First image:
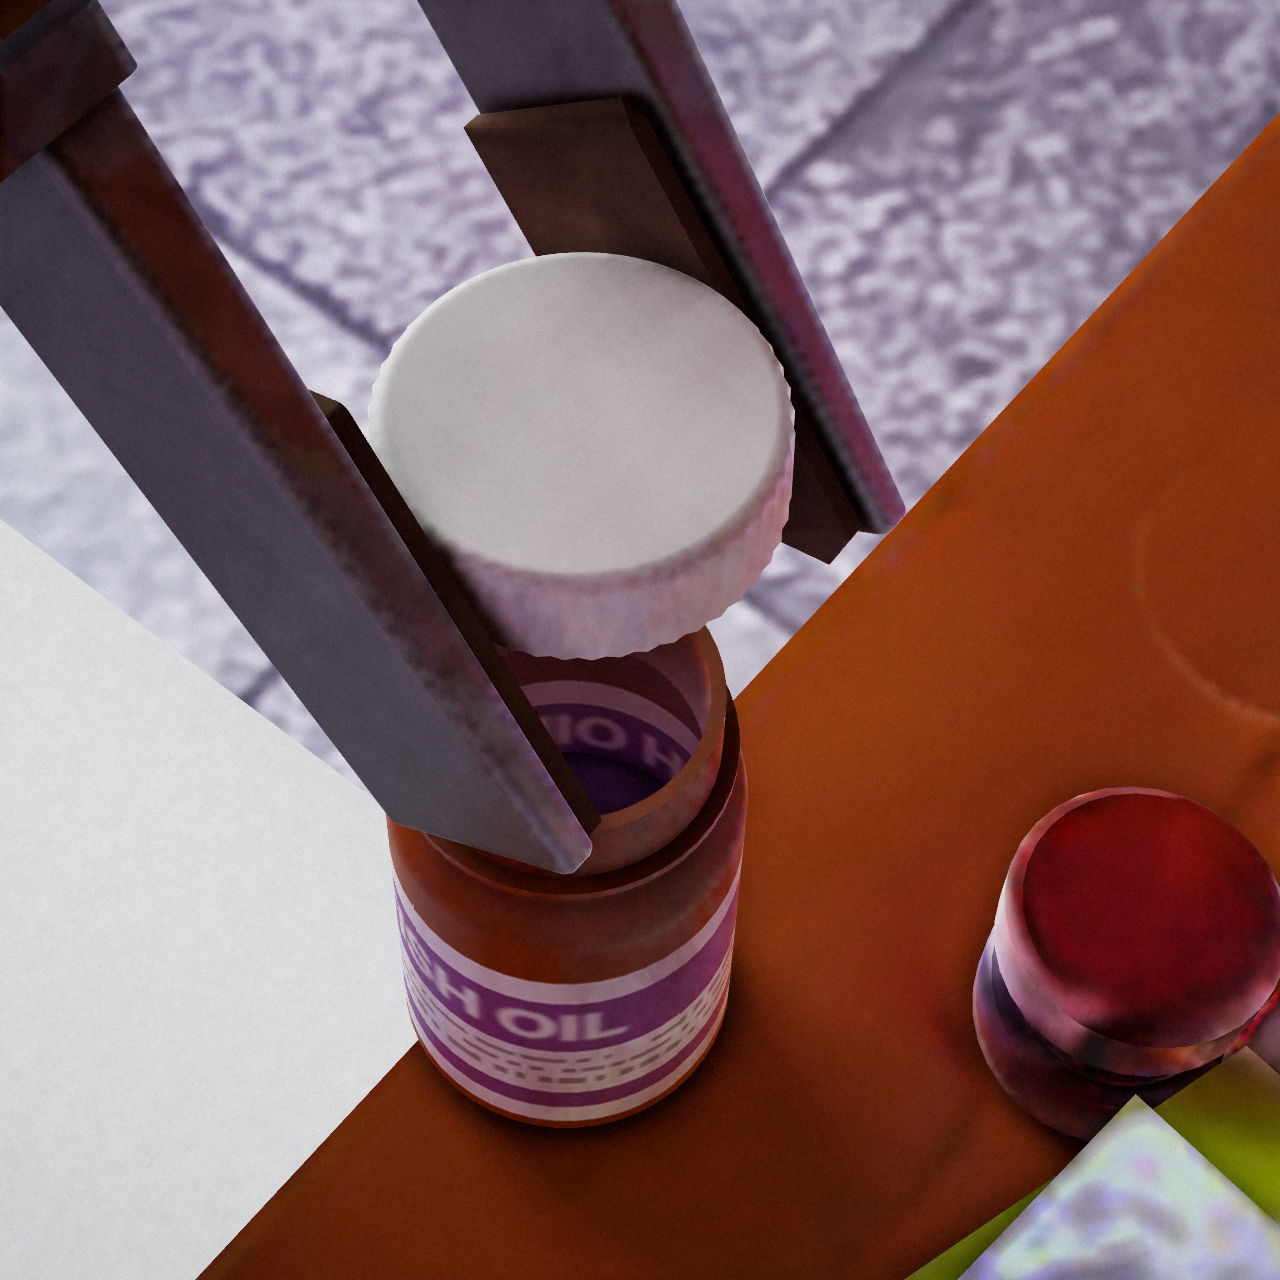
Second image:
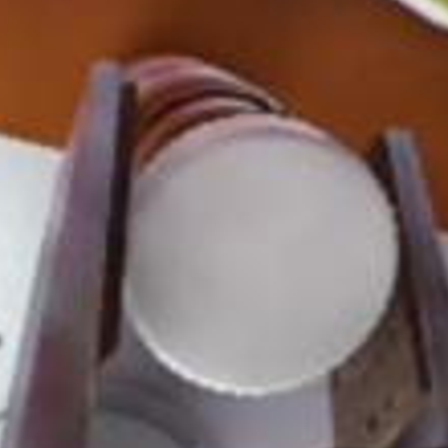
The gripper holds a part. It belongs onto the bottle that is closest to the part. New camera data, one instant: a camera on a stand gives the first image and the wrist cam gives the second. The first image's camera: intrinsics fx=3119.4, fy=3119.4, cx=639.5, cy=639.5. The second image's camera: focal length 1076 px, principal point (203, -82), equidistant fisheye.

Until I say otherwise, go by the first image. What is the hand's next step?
Tilt the part's tail end 2° closer to the camera, pivoting on its leading end. Shift the part 1.6 mm left and 3.4 mm closer to the camera. Then push it straight on.
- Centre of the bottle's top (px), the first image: (565, 690)
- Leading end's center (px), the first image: (582, 484)
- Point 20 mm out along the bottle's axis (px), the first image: (565, 580)
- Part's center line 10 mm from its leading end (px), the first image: (580, 416)
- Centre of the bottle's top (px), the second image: (227, 197)
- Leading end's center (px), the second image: (248, 244)
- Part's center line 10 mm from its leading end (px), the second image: (264, 266)
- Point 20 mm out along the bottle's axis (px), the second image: (256, 225)
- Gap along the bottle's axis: 30.5 mm
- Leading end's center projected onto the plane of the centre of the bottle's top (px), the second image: (205, 198)
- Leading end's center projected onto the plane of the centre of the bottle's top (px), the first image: (582, 660)
